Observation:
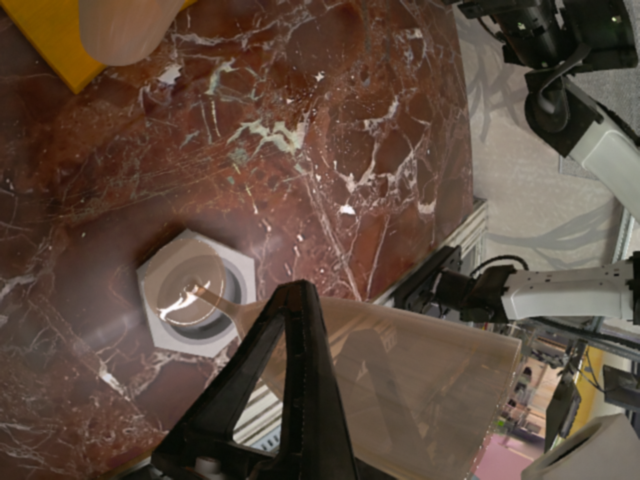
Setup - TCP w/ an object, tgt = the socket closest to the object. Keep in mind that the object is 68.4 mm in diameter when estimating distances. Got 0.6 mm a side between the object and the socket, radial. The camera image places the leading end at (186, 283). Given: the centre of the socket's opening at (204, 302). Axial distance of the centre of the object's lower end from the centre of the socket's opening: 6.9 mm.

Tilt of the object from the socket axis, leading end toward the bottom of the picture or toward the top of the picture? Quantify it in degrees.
down, 5 deg

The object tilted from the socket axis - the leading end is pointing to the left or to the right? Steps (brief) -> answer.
Leading end at (186, 283)
50 mm back along its center line: (215, 300)
If it were straight, that would be at (209, 309)
The difference has a component of 7.9 px to the right
At about 1.51 px/mm, that's 7.9 / 1.51 = 5.2 mm
Its back end leans asin(5.2 / 50) = 6° that way, so its leading end points to the left
Final answer: left

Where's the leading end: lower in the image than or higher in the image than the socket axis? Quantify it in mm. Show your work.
Leading end at (186, 283), socket at (204, 302)
Gap along the axis ≈ 6.9 mm
Pushed straight in, it lands at (184, 280)
Its miss has a component of 26.5 px toward the top of the picture
Scale that way ≈ 1.14 px/mm
Offset = 26.5 / 1.14 = 23.2 mm
Final answer: higher, 23.2 mm
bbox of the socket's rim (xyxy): [163, 261, 241, 339]
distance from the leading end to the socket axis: 27.1 mm
